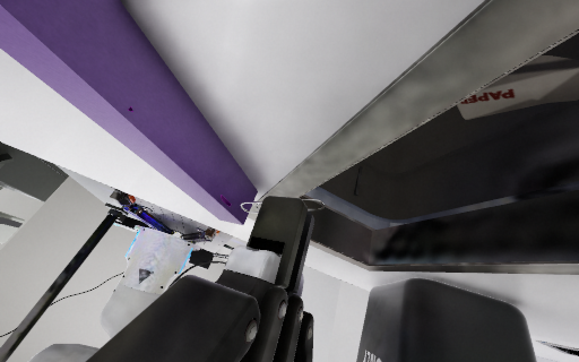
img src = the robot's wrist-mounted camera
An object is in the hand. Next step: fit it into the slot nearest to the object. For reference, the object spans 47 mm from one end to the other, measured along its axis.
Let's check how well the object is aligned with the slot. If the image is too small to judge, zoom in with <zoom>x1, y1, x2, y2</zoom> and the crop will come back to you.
<zoom>190, 160, 310, 280</zoom>
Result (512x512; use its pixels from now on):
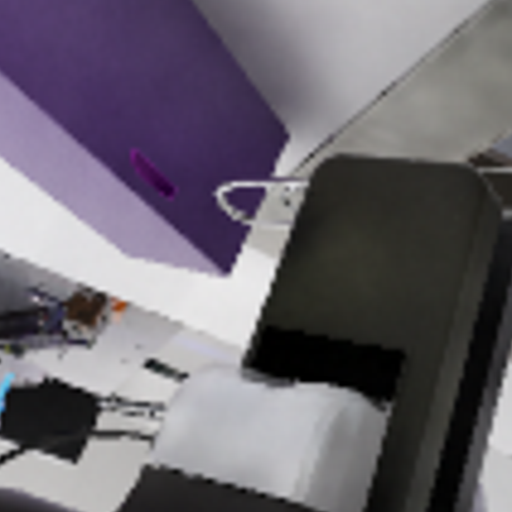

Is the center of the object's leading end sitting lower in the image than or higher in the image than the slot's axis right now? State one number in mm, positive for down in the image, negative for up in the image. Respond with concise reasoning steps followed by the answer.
Leading end at (220, 204), slot at (153, 176)
Gap along the axis ≈ 11.2 mm
Pushed straight in, it lands at (150, 191)
Its miss has a component of 15.0 px down in the image
Scale that way ≈ 7.43 px/mm
Offset = 15.0 / 7.43 = 2.0 mm
Final answer: 2.0

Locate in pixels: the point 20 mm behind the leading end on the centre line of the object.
(359, 201)

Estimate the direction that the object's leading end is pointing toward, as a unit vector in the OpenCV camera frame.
[-0.93, 0.06, 0.35]
